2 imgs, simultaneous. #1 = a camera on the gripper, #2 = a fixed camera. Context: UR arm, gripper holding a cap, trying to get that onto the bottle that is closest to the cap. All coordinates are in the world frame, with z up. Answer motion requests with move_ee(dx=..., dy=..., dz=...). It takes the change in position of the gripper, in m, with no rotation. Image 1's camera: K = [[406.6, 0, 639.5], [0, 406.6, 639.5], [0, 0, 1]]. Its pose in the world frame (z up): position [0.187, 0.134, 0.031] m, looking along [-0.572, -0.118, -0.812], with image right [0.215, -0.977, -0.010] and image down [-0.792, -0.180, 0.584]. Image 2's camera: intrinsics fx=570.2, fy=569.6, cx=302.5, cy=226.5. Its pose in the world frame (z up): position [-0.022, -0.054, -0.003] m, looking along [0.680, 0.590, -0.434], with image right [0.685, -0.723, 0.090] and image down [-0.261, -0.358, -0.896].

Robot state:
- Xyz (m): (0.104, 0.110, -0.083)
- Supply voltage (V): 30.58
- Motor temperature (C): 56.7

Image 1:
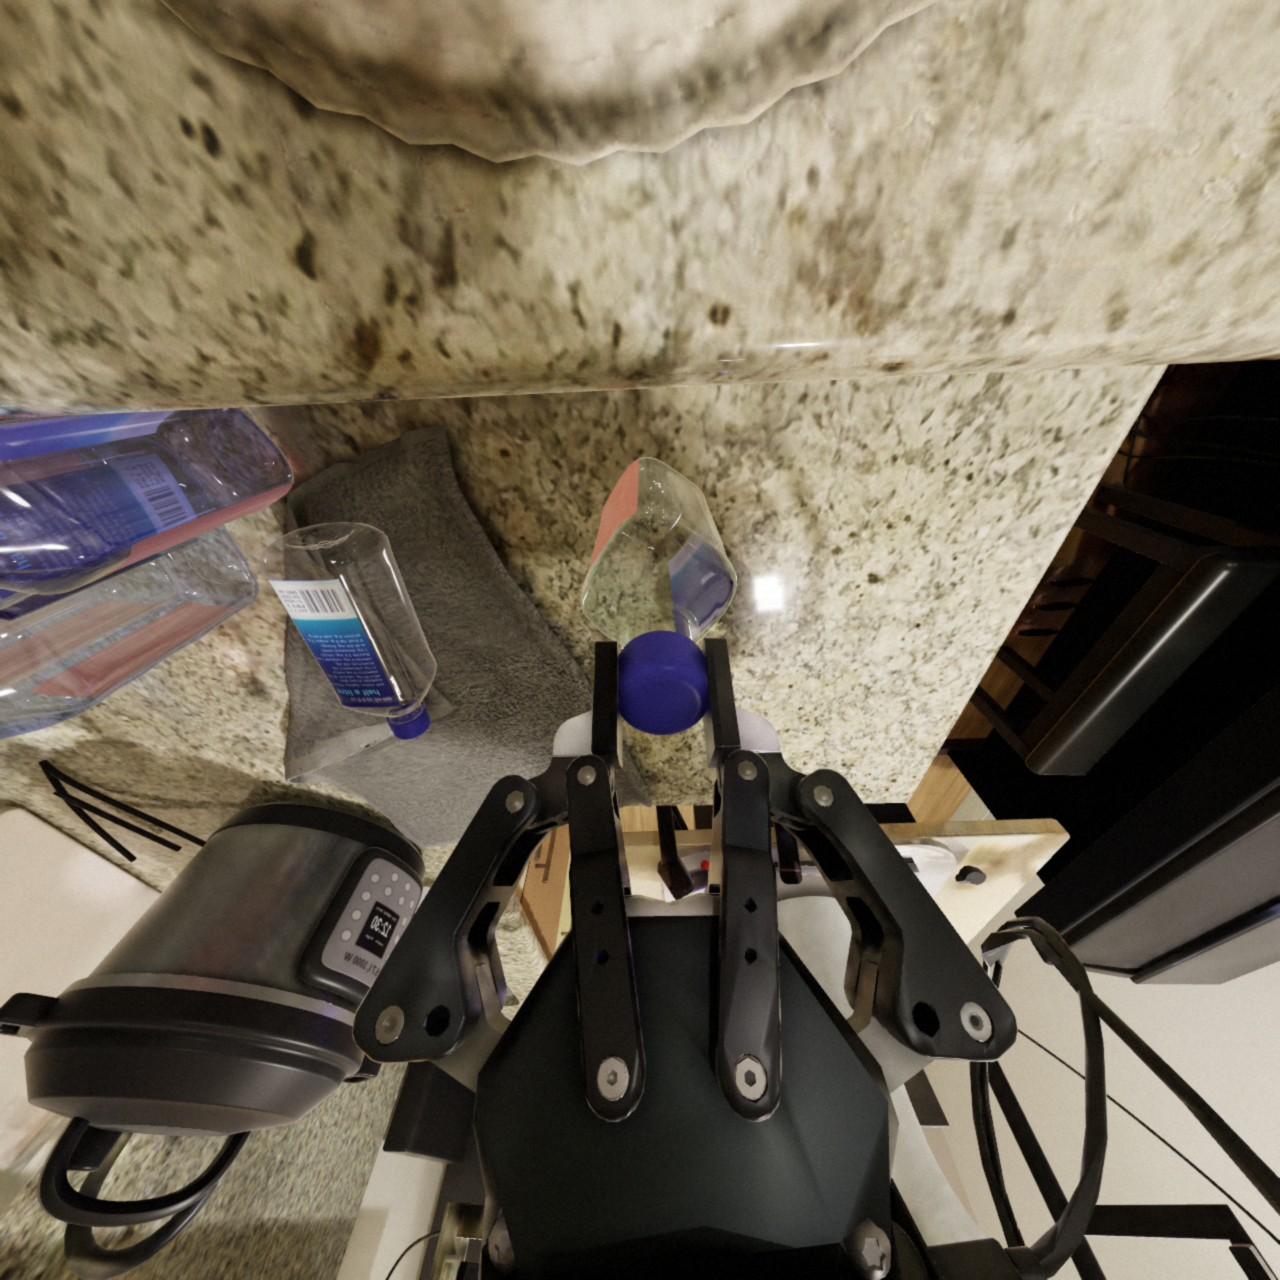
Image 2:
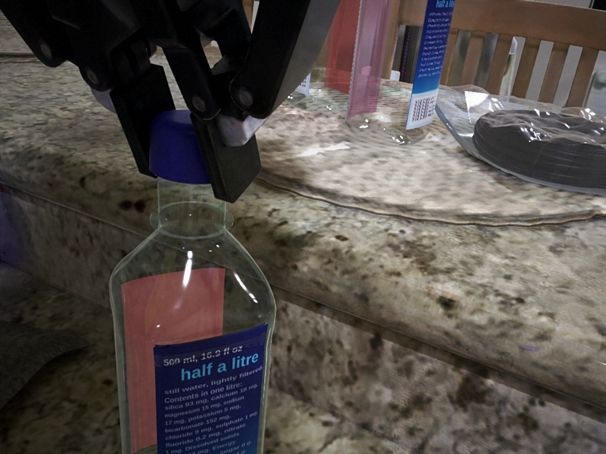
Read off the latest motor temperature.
56.7 C
